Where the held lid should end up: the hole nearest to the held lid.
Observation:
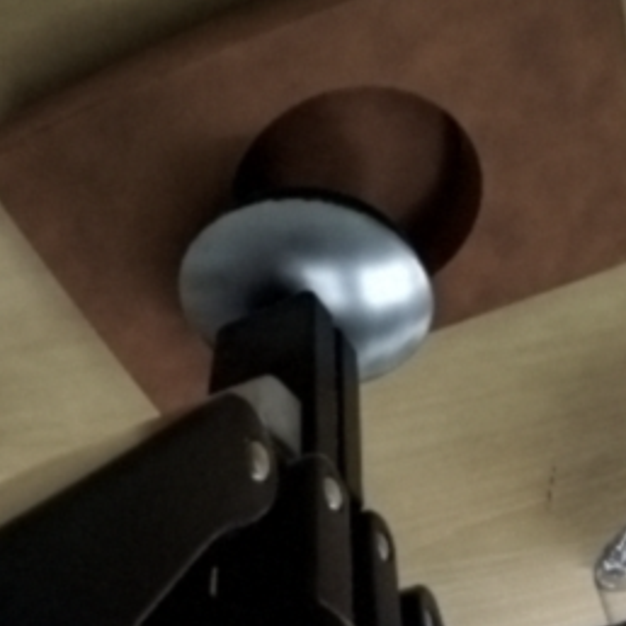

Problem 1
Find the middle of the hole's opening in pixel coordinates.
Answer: [359, 205]

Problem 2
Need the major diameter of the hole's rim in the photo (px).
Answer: 255

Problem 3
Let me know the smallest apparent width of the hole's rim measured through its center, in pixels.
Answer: 214

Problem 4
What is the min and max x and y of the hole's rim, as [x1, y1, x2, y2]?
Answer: [231, 86, 482, 304]

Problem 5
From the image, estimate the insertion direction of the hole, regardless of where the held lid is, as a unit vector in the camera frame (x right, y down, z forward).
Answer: [-0.07, -0.66, 0.75]

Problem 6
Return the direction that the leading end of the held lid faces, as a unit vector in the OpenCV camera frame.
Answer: [0.15, -0.71, 0.69]

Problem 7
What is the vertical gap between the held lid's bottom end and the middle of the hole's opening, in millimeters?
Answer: 6.0

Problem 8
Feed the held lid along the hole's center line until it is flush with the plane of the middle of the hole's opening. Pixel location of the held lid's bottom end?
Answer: [305, 260]

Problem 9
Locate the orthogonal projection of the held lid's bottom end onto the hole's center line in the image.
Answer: [365, 221]

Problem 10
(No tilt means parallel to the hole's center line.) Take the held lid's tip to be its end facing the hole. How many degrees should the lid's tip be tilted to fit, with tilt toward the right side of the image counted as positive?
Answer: -14°

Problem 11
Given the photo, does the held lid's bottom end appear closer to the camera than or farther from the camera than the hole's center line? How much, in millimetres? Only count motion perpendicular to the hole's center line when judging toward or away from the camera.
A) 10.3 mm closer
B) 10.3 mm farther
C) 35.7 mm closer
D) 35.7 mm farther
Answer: B

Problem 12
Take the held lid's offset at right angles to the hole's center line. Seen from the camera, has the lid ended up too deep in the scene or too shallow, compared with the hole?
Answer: Too deep

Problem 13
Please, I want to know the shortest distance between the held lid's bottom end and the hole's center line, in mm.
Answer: 17.2
